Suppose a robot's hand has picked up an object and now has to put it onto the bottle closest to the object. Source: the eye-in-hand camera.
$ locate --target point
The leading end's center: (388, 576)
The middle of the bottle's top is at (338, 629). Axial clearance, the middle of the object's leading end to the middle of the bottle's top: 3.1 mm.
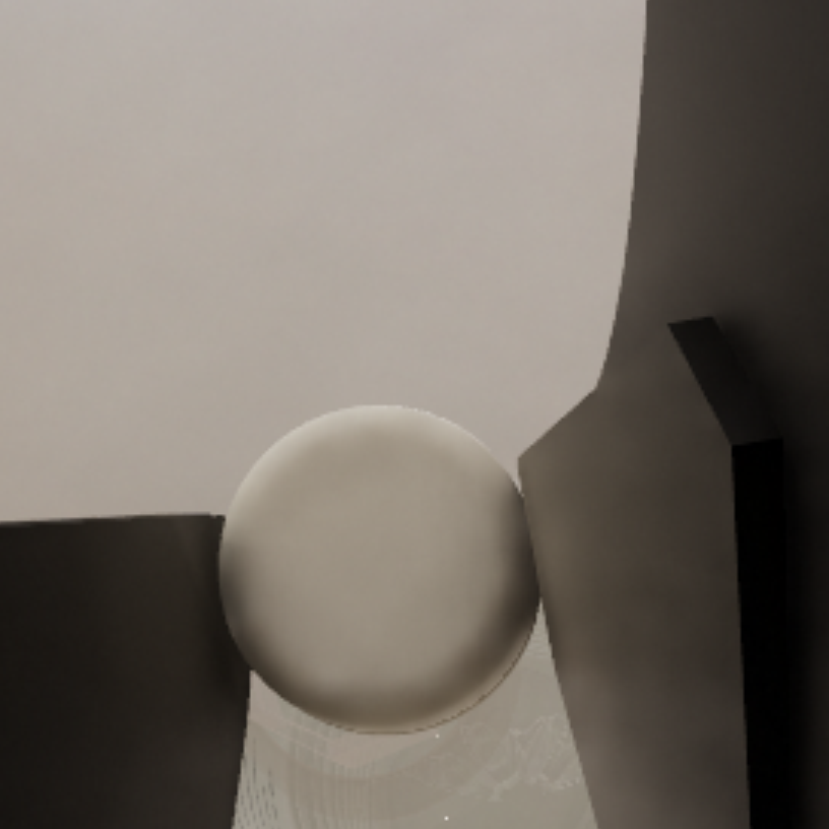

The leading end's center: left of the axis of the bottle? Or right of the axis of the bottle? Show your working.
Leading end at (388, 576), bottle at (338, 629)
Gap along the axis ≈ 3.1 mm
Pushed straight on, it lands at (394, 584)
Its miss has a component of 55.9 px right
Scale that way ≈ 10.26 px/mm
Offset = 55.9 / 10.26 = 5.4 mm
=> right
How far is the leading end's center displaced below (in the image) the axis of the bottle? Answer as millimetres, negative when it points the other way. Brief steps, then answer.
Leading end at (388, 576), bottle at (338, 629)
Gap along the axis ≈ 3.1 mm
Pushed straight on, it lands at (394, 584)
Its miss has a component of 42.4 px up in the image
Scale that way ≈ 10.45 px/mm
Offset = 42.4 / 10.45 = 4.1 mm
=> -4.1
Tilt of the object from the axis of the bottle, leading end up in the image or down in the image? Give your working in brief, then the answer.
Leading end at (388, 576)
10 mm back along its center line: (374, 559)
If it were straight, that would be at (366, 548)
The difference has a component of 11.3 px down in the image
At about 11.34 px/mm, that's 11.3 / 11.34 = 1.0 mm
Its tail end leans asin(1.0 / 10) = 6° that way, so its leading end points up in the image
=> up
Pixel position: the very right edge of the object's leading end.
(541, 570)
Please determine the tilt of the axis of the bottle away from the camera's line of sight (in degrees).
18°
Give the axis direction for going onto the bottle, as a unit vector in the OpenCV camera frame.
[0.20, 0.41, 0.89]
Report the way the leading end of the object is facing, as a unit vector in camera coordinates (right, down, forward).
[0.13, 0.32, 0.94]
